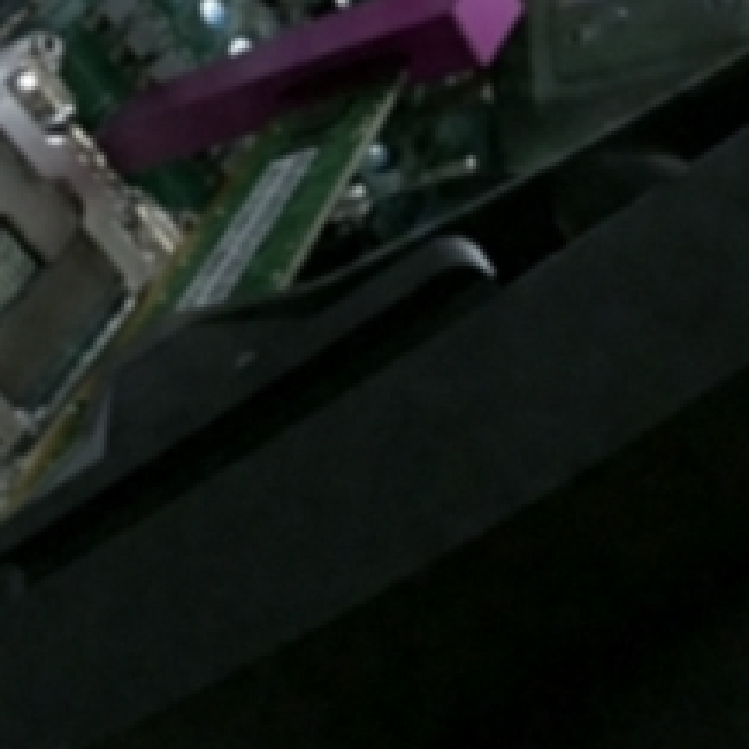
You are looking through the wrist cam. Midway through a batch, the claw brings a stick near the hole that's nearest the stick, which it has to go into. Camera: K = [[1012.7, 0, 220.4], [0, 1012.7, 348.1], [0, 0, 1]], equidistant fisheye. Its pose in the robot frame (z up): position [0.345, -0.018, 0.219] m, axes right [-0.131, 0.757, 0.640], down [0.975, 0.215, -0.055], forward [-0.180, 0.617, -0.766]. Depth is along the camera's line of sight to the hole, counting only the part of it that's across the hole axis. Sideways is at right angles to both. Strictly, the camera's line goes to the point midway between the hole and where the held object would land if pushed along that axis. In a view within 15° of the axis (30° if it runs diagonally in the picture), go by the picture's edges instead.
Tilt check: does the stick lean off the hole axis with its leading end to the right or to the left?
left
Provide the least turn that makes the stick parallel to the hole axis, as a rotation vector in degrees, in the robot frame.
[4, 6, -1]
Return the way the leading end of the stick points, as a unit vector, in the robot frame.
[-0.85, 0.52, -0.12]
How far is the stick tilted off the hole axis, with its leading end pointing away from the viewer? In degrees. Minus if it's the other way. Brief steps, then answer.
Leading end at (335, 99)
50 mm back along its center line: (213, 287)
If it were straight, that would be at (184, 290)
The difference has a component of 18.2 px toward the viewer
At about 3.47 px/mm, that's 18.2 / 3.47 = 5.2 mm
Its tail end leans asin(5.2 / 50) = 6° that way, so its leading end points away from the viewer
=> +6
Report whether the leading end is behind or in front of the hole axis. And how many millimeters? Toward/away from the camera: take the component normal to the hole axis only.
behind, 0.1 mm
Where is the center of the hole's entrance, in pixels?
(340, 78)
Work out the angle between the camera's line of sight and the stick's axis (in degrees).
40 deg
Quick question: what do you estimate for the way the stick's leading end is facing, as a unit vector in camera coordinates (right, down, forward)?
[0.43, -0.71, 0.56]
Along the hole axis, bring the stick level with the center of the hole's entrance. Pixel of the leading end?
(346, 84)
